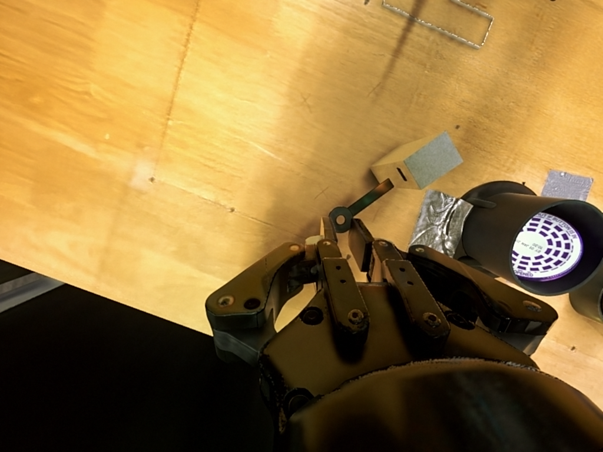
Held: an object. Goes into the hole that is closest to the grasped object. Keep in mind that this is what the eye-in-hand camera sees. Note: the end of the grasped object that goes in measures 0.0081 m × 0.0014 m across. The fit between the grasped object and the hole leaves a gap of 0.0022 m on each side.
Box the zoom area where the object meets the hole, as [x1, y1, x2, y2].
[350, 150, 450, 250]
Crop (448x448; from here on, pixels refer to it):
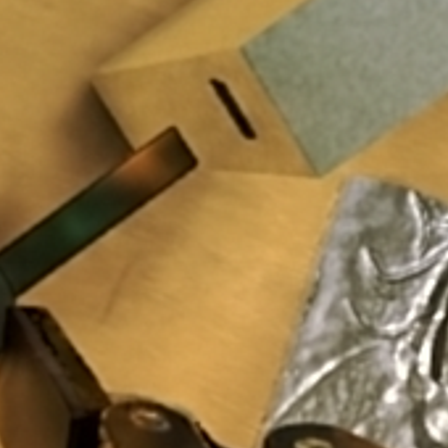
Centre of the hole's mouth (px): (233, 109)
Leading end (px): (187, 143)
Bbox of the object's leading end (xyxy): [173, 123, 201, 163]
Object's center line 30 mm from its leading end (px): (36, 256)
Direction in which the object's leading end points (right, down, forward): [0.80, -0.60, -0.07]
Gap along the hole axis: 12.2 mm
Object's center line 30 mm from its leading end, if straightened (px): (31, 252)
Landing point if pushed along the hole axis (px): (253, 98)

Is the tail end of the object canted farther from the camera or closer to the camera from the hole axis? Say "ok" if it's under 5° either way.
ok

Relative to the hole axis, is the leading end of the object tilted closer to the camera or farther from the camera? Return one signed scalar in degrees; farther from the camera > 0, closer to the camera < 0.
2.3

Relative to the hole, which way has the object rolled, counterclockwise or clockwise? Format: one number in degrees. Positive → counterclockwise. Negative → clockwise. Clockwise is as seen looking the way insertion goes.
1.6

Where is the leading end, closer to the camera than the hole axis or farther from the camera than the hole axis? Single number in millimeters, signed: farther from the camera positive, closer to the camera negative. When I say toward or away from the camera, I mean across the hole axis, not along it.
-9.8

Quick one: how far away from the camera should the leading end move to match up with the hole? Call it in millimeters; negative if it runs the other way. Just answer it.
9.8
